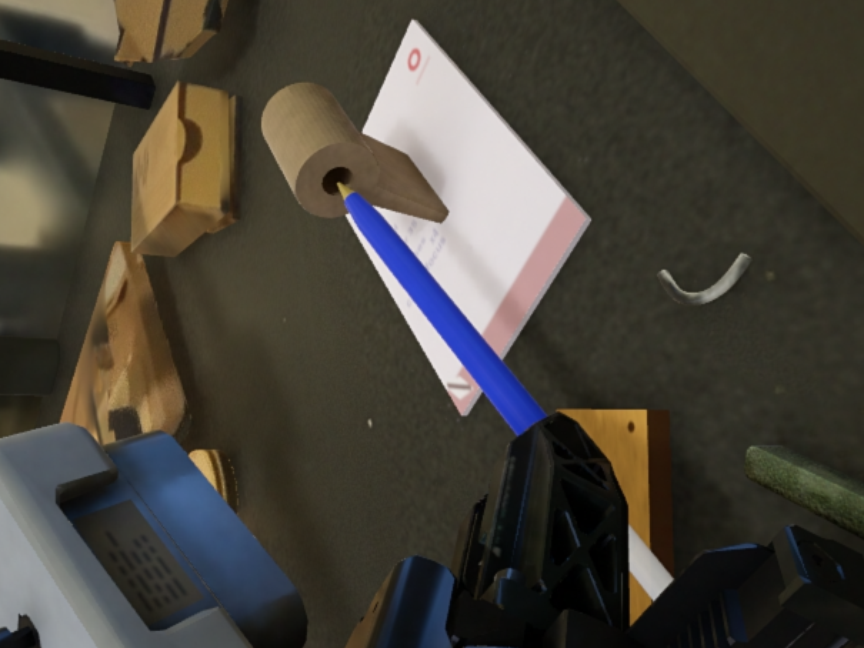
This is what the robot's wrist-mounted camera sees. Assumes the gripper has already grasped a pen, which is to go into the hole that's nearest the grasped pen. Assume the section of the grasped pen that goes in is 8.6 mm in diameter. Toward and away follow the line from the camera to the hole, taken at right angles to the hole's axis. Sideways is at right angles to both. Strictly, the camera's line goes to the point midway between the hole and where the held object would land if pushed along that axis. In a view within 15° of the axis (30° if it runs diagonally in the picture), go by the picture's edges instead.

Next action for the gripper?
Tilt the pen's back end 5° left and 5° closer to the camera, pivoting on its leading end. Then push it straight in.
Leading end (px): (338, 183)
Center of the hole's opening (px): (337, 181)
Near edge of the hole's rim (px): (330, 169)
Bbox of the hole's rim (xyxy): [322, 166, 353, 195]
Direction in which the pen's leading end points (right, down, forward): [-0.49, -0.64, 0.59]
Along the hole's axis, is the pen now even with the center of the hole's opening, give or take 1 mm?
Yes
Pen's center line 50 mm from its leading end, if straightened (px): (394, 275)
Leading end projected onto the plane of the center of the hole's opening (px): (337, 181)
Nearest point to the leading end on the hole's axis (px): (338, 182)
